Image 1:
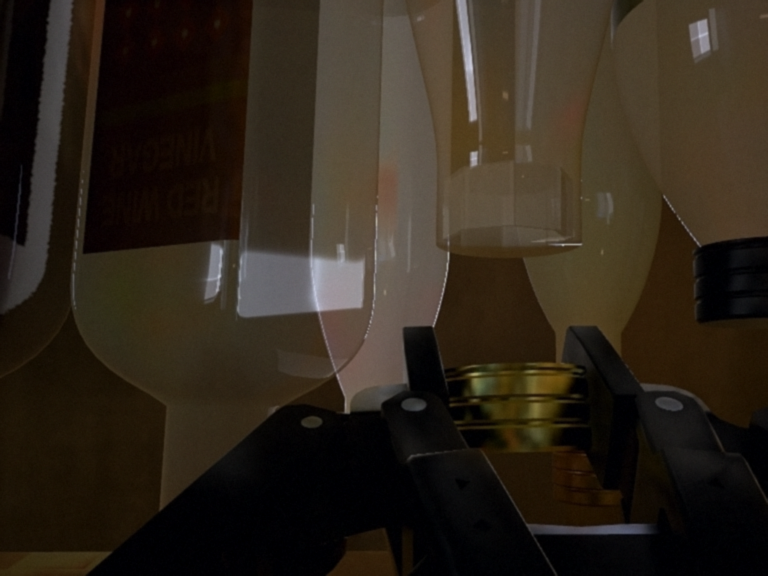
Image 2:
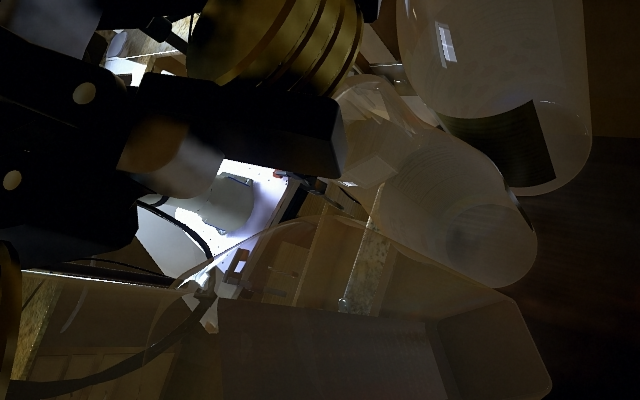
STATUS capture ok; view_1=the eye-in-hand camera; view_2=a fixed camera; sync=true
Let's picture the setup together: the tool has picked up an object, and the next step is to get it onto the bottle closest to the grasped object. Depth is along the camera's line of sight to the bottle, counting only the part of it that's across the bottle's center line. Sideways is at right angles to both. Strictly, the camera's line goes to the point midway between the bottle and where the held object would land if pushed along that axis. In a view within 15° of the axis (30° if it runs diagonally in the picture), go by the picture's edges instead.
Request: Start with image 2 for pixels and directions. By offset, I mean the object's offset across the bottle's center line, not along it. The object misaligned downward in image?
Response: No
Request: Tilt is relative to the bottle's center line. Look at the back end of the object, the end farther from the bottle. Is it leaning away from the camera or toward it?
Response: Away
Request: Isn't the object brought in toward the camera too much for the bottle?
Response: Yes
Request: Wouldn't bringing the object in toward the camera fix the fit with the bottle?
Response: No
